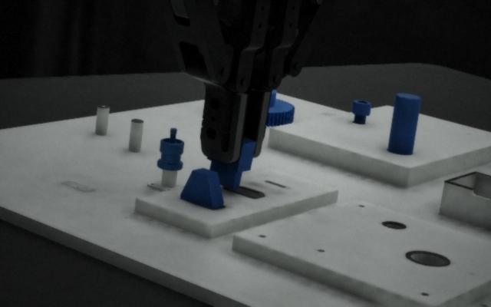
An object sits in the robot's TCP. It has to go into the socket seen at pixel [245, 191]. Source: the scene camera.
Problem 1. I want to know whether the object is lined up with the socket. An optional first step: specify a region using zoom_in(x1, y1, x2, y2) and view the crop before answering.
zoom_in(180, 90, 310, 220)
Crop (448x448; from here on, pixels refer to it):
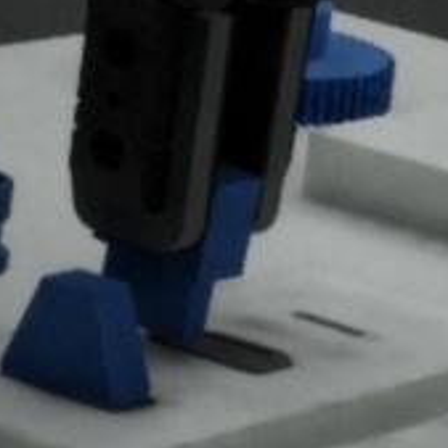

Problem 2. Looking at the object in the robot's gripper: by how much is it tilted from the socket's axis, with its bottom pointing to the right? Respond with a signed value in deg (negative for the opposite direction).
-5.1

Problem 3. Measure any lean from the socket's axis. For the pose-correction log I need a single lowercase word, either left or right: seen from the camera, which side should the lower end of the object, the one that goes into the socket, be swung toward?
right

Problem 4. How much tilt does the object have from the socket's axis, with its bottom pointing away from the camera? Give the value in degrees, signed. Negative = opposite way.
2.7

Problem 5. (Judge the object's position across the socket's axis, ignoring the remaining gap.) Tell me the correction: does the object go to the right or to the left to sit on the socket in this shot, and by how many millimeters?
To the right, 11.9 millimeters

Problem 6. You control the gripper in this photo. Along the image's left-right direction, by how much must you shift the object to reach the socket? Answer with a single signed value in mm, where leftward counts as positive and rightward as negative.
-11.9 mm

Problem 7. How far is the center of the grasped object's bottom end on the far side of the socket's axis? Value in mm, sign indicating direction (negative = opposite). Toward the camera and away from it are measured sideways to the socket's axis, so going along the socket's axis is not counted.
-0.4

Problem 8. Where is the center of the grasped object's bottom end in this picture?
(152, 322)

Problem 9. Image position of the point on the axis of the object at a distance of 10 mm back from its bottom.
(165, 263)

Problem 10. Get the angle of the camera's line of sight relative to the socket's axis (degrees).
73.8

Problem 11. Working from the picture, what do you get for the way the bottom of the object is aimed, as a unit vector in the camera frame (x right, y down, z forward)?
[-0.21, 0.93, 0.29]

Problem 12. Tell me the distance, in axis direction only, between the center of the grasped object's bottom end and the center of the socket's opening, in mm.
3.1

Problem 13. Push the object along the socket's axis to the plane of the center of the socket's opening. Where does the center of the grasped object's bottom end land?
(150, 341)

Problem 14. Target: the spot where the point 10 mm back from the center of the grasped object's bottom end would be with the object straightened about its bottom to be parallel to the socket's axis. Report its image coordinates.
(160, 261)

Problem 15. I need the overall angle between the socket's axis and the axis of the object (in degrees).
5.8
